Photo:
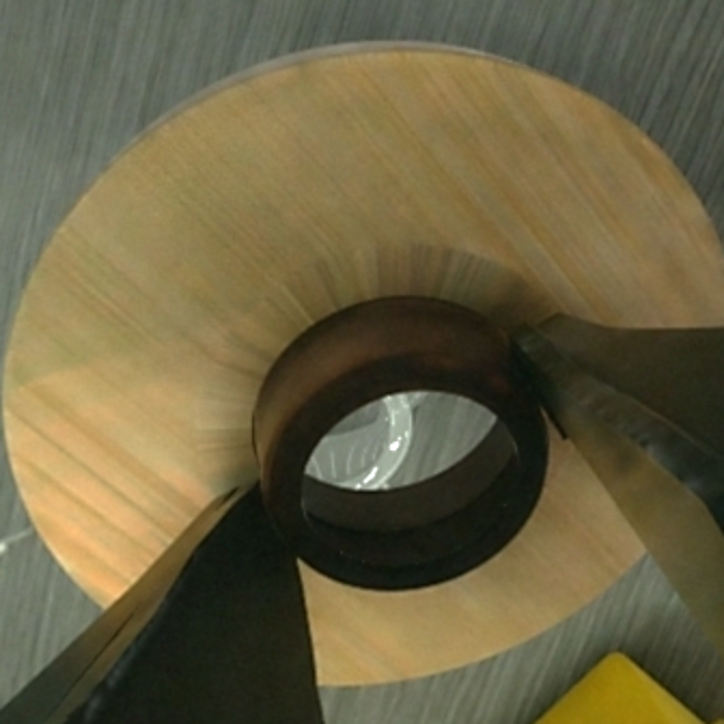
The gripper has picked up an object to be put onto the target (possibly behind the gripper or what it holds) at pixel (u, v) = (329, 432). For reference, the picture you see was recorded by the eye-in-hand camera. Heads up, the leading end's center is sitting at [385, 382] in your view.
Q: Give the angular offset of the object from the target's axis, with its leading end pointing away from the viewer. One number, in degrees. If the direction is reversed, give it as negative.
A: -8
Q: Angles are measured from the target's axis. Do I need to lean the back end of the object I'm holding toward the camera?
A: Yes.
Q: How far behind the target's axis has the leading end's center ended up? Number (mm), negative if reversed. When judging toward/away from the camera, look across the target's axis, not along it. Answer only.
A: -13.6
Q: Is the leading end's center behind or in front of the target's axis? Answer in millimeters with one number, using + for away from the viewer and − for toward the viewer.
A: -13.6
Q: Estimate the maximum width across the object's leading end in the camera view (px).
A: 676 px
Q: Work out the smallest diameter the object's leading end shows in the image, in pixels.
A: 580 px
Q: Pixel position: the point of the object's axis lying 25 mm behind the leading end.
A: [410, 476]
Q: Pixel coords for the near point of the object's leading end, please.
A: [326, 45]
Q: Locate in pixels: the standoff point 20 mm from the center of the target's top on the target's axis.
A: [336, 491]
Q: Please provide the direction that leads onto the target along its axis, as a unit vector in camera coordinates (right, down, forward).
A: [-0.13, -0.22, 0.97]
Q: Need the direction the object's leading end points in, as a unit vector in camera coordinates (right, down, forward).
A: [-0.15, -0.34, 0.93]
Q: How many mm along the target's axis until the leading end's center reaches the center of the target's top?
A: 11.1 mm
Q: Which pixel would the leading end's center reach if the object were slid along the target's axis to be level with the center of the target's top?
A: [377, 358]
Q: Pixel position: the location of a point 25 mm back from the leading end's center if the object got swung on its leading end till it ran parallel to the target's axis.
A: [407, 456]
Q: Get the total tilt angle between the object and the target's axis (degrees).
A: 8 deg
